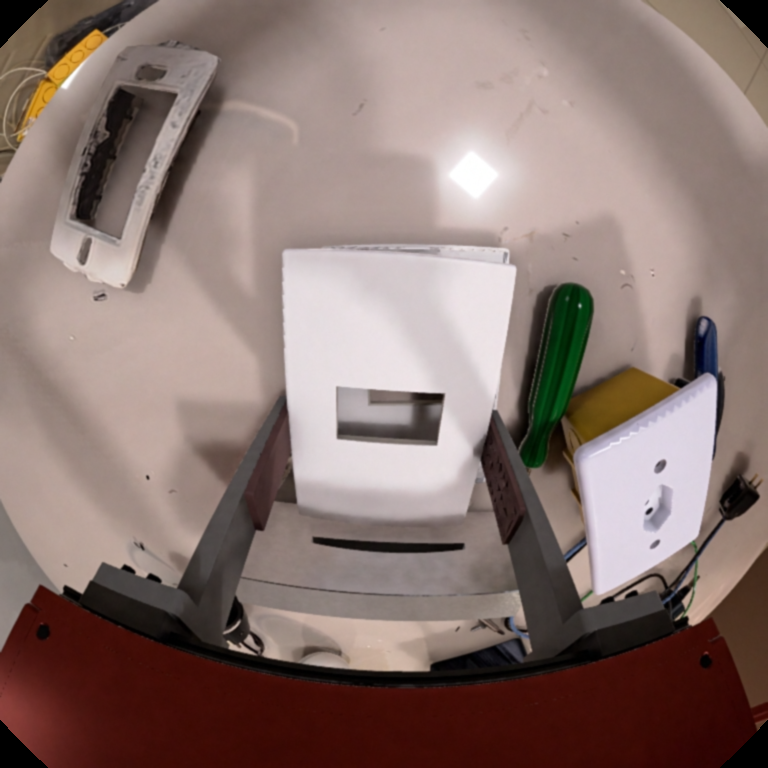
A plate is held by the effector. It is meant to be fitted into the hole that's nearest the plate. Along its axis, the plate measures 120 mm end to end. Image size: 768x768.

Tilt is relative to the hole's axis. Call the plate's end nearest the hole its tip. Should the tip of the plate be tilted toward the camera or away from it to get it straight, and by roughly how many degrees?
Toward the camera, 3°
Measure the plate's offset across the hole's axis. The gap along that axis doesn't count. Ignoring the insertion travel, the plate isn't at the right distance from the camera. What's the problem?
It's too close to the camera.
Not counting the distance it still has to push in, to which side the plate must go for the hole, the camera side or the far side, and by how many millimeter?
To the far side, 2 mm.
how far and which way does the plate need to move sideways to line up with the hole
5 mm right
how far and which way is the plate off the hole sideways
5 mm left
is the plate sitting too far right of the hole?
no
